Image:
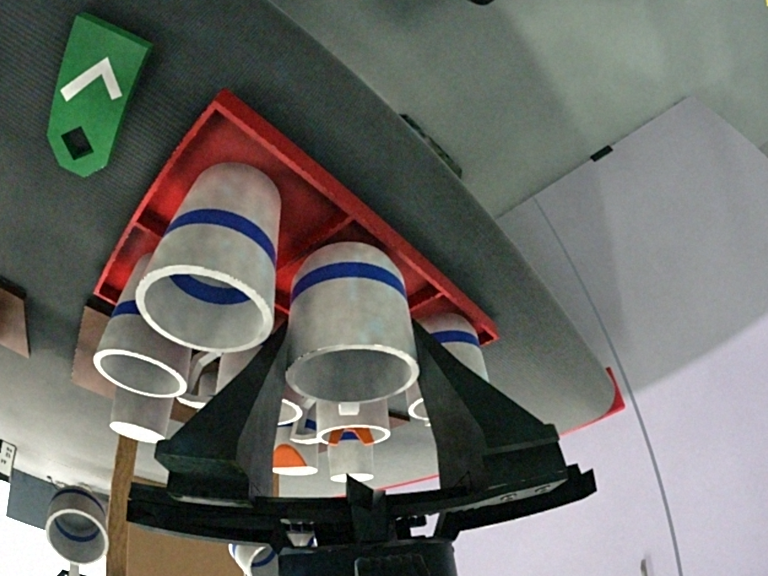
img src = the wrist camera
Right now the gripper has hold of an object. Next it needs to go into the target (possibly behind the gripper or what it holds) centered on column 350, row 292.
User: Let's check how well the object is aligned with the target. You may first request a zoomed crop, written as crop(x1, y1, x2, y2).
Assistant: crop(120, 0, 560, 440)
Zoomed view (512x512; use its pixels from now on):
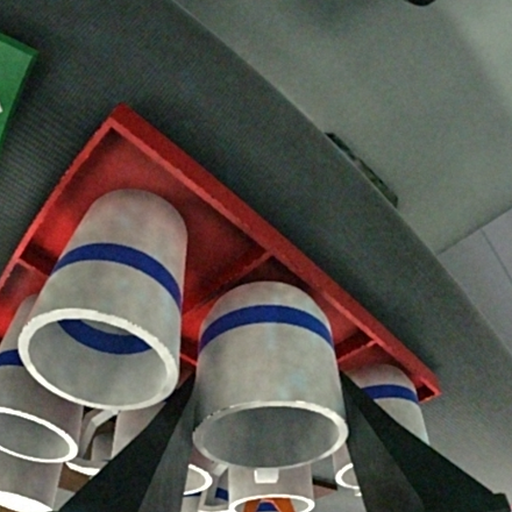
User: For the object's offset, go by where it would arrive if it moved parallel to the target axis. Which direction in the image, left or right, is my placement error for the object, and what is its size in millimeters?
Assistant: Left, 1 mm
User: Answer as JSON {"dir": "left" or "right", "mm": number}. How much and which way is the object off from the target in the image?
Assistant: {"dir": "left", "mm": 1}
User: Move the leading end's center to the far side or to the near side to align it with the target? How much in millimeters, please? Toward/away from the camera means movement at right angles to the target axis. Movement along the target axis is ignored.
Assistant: far side, 19 mm
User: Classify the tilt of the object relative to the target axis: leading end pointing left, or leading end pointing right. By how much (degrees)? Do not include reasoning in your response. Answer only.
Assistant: 0°
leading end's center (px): (264,321)
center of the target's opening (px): (267,340)
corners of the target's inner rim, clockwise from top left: (158,341), (272,254), (374,340), (264,398)
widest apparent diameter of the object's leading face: 111 px
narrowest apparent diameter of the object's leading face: 75 px
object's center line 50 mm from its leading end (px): (269,422)
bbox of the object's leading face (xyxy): [208, 280, 319, 355]
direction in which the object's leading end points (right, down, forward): [-0.10, -0.76, 0.64]
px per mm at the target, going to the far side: 1.3
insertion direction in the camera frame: [-0.09, -0.77, 0.63]
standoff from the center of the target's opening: 5 mm
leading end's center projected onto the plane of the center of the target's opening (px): (264,313)
